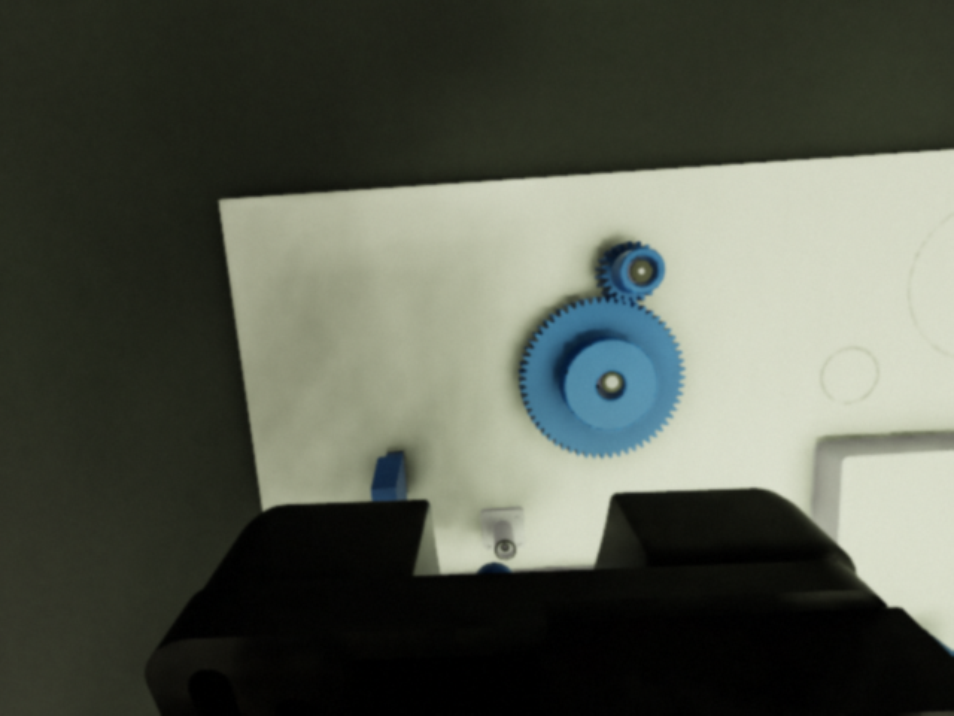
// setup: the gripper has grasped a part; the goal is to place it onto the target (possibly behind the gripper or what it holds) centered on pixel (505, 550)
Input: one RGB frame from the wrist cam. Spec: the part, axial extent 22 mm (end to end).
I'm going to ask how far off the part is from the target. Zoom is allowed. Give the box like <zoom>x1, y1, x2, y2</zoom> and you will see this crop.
<zoom>430, 500, 580, 650</zoom>
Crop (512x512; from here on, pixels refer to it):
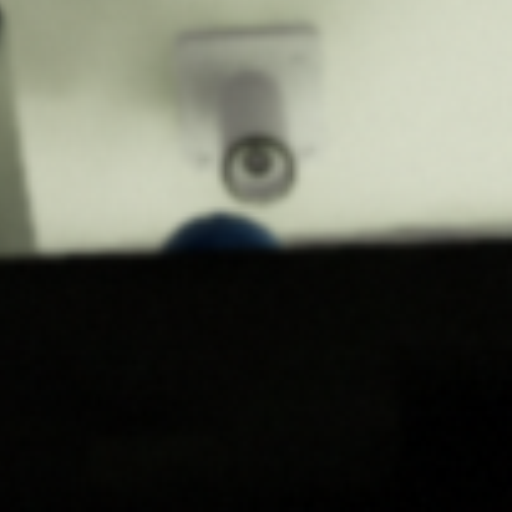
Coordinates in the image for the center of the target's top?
(258, 173)
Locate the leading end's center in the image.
(221, 279)
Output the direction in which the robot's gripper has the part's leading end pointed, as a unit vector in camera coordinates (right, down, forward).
[-0.01, -0.05, 1.00]
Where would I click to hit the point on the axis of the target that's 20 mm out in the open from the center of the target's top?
(271, 290)
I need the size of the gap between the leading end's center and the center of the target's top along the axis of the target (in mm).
14.4 mm
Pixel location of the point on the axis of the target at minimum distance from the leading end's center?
(267, 254)
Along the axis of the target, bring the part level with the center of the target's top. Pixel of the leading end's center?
(217, 196)
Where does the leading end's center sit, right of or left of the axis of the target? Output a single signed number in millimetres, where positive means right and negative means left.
-4.9
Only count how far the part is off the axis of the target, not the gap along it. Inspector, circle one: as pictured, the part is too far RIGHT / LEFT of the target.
Left
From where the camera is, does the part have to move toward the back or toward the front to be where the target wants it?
front
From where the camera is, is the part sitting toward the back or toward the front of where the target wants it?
back
